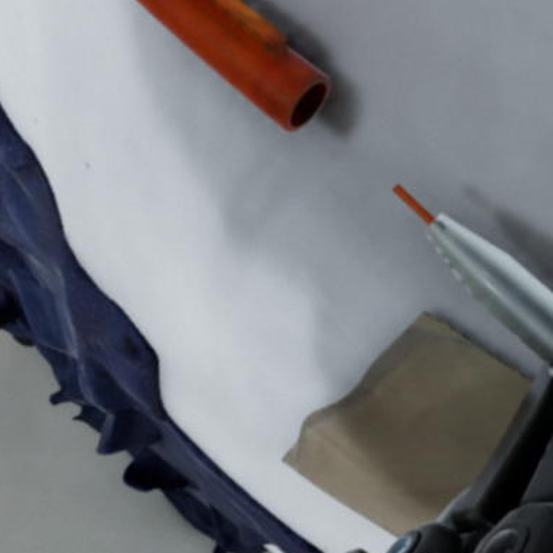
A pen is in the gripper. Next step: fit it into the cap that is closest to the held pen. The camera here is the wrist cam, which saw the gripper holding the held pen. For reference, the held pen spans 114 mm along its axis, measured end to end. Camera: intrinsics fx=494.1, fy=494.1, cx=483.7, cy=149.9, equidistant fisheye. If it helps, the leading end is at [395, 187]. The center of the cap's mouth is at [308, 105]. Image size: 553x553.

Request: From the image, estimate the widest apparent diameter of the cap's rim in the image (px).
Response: 53 px

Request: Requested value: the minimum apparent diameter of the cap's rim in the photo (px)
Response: 20 px

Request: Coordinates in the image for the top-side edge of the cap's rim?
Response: [324, 83]

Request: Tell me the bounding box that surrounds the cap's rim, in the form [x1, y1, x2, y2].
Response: [290, 82, 326, 127]

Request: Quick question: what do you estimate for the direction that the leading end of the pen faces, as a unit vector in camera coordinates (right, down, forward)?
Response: [-0.73, -0.67, 0.07]

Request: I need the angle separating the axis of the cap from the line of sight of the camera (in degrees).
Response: 67.5°

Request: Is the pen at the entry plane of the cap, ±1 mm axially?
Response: no

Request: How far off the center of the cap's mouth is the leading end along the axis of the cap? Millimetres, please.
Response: 23 mm

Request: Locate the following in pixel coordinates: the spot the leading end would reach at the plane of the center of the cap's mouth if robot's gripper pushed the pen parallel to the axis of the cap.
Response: [288, 104]

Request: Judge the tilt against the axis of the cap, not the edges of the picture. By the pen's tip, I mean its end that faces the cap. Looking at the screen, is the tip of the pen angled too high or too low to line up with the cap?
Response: Too high

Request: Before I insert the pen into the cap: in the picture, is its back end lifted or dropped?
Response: Dropped

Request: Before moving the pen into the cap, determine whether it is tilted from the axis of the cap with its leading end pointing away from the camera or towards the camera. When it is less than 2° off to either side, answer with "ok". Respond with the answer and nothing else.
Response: ok

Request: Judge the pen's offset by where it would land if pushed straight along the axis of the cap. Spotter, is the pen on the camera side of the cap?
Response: Yes

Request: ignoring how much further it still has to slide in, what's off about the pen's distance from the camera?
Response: it's too close
